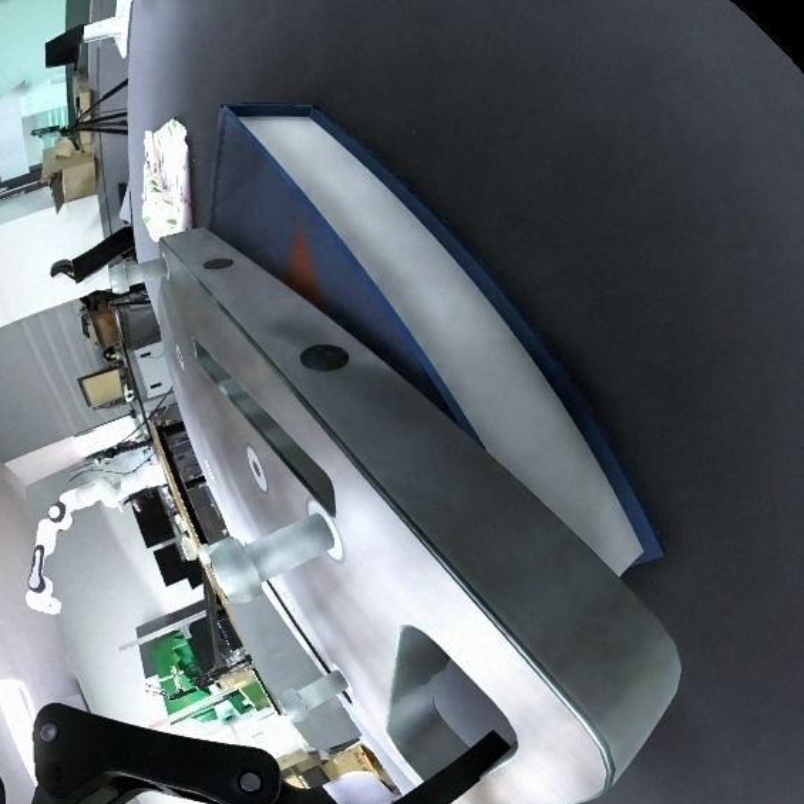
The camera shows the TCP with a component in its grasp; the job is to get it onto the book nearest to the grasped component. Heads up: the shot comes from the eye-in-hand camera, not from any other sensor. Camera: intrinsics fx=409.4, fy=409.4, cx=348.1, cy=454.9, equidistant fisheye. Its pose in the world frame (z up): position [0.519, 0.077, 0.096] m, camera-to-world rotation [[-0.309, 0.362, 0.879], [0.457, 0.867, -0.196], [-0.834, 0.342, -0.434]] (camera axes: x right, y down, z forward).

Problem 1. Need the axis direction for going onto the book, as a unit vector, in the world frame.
[0.00, 0.00, -1.00]
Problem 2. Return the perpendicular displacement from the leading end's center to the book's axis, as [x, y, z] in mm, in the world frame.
[21.3, -4.8, 0.0]
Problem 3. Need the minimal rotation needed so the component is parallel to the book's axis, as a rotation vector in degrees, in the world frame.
[0, -1, 0]
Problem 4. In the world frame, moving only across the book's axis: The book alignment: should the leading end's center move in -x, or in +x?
+x
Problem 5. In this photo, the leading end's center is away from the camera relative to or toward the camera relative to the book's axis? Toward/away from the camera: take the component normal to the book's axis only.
toward
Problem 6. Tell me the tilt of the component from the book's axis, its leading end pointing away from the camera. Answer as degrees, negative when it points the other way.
-1
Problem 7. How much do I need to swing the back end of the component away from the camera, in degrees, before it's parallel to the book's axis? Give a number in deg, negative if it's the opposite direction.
-1
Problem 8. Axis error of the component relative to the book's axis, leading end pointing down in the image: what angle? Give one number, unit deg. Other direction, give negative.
0
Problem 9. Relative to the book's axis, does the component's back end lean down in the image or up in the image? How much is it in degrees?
0 degrees
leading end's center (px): (286, 472)
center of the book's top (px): (281, 475)
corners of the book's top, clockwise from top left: (233, 121), (589, 663), (317, 645), (211, 428)
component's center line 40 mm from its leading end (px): (195, 510)
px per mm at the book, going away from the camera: 0.6
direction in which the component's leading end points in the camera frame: [0.83, -0.35, 0.42]
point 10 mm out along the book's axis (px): (261, 483)
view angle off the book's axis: 74 degrees
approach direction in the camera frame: [0.83, -0.34, 0.43]
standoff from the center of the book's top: 3.6 mm
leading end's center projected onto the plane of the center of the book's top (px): (294, 469)
